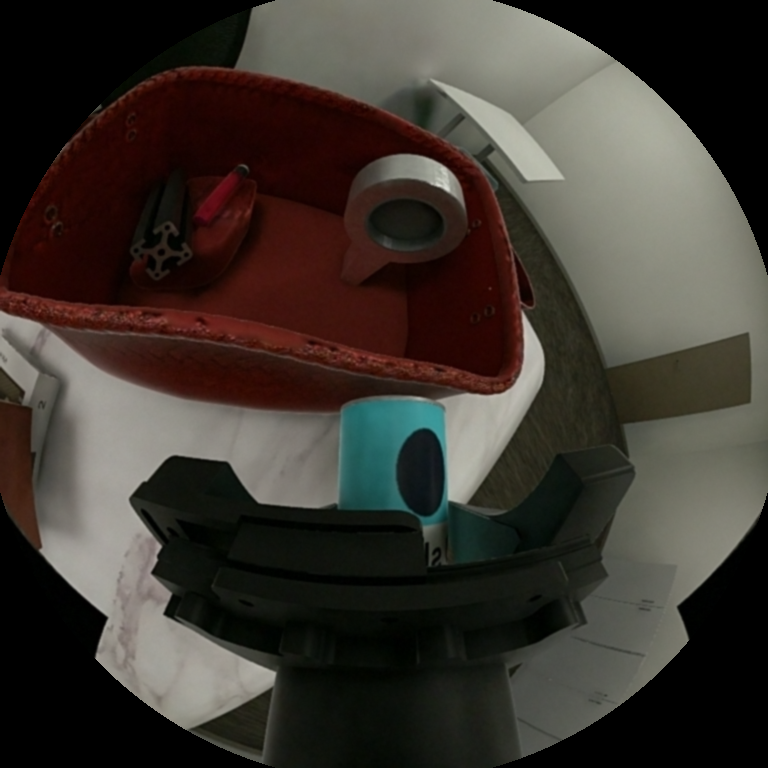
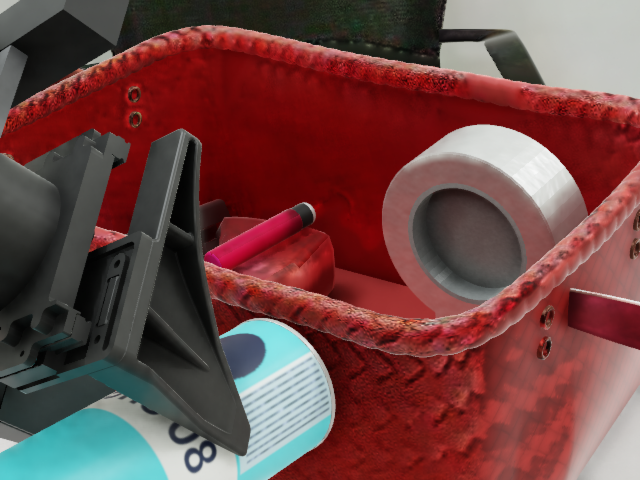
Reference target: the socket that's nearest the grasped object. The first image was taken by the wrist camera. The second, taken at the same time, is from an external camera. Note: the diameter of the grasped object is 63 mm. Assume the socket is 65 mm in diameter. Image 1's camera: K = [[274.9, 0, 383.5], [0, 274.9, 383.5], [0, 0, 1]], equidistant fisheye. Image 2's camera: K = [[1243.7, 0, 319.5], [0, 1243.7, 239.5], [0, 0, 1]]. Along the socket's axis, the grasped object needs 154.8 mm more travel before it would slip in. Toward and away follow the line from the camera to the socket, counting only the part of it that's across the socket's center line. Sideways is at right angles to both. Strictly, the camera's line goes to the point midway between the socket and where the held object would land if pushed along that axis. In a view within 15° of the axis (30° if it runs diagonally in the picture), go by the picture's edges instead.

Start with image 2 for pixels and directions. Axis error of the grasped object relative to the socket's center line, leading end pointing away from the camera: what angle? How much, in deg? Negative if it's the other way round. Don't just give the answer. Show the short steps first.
If it were straight, the grasped object would be seen about 52° from end-on
It's seen about 47° from end-on
Its back end leans 52 - 47 = 5° toward the camera, so its leading end points away from the camera
Answer: 5
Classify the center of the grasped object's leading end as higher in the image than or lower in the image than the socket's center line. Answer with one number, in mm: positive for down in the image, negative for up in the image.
-8.1
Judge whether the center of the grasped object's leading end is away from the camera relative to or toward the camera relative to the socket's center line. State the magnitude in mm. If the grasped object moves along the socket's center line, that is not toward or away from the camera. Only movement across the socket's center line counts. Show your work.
Image 2: leading end at (277, 385), socket at (465, 245)
Image 1: leading end at (393, 411), socket at (405, 227)
Let g be the gap along the axis, d the offset away from image 2's camera, and s the offset downward in image 2
s ≈ -8.1 mm
In image 2 it looks 102.1 mm out along the axis: 0.65 g + 0.76 d + 0.01 s = 102.1
In image 1 it looks -3.5 mm across the axis (right is positive): -0.96 d + 0.29 s = -3.5
Solving: g = 155.8 mm, d = 1.2 mm
Answer: Away, 1.2 mm
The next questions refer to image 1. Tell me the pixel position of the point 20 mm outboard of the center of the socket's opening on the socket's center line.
(405, 244)
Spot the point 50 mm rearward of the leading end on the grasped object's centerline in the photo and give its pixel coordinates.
(393, 495)
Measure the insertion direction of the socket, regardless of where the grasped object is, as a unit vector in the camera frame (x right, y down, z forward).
[0.06, -0.97, 0.22]
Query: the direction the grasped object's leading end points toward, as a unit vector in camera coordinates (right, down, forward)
[0.01, -0.94, 0.35]
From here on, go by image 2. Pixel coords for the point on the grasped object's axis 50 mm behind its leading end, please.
(201, 432)
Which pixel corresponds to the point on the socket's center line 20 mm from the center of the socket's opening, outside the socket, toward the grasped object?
(446, 262)
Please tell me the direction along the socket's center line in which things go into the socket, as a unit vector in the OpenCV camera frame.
[0.58, -0.43, 0.70]
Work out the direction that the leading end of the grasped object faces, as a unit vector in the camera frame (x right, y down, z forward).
[0.60, -0.29, 0.75]
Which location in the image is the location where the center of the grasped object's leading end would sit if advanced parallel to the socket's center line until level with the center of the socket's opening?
(454, 234)
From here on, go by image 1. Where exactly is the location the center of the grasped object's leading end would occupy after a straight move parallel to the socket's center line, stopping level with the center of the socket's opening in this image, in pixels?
(401, 221)
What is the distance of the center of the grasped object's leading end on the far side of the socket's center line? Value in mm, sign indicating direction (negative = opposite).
-7.3
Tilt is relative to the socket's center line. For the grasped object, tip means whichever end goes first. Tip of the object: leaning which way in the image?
Left
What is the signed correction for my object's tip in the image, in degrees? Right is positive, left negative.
3°
